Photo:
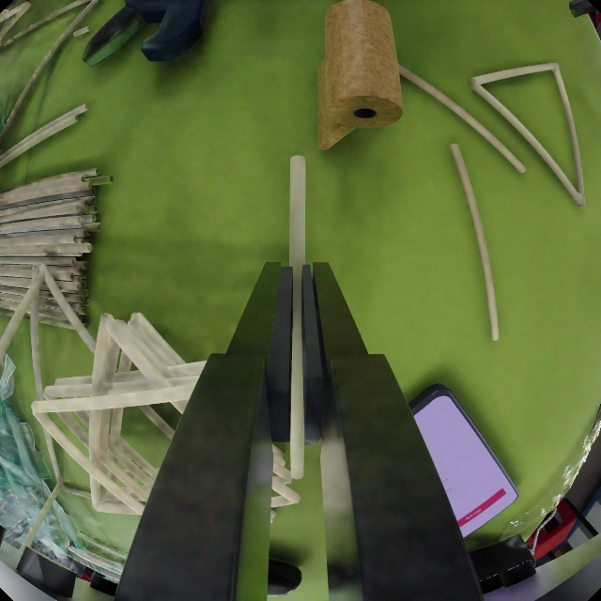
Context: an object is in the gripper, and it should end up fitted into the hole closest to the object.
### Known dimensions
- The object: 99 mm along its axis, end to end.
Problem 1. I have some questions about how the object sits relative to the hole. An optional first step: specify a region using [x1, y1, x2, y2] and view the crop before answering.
[200, 60, 420, 280]
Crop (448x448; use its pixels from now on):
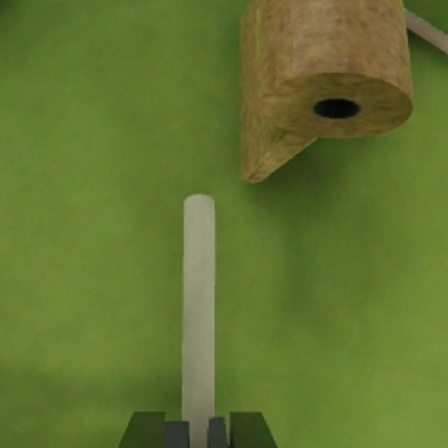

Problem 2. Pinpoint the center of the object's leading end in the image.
(199, 198)

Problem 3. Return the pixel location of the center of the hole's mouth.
(336, 109)

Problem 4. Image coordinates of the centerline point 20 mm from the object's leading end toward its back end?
(198, 335)

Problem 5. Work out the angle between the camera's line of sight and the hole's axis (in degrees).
63

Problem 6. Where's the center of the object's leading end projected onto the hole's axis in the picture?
(339, 208)

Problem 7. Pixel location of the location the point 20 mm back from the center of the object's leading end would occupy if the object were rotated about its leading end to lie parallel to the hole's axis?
(197, 337)

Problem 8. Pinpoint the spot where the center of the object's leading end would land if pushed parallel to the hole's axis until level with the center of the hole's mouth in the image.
(201, 96)

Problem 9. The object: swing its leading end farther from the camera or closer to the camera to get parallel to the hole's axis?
Closer

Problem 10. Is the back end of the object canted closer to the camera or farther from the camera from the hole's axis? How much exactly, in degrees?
5° closer

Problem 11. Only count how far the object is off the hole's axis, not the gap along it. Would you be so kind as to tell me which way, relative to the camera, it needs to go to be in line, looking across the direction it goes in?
Away from the camera

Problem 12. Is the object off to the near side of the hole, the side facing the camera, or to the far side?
near
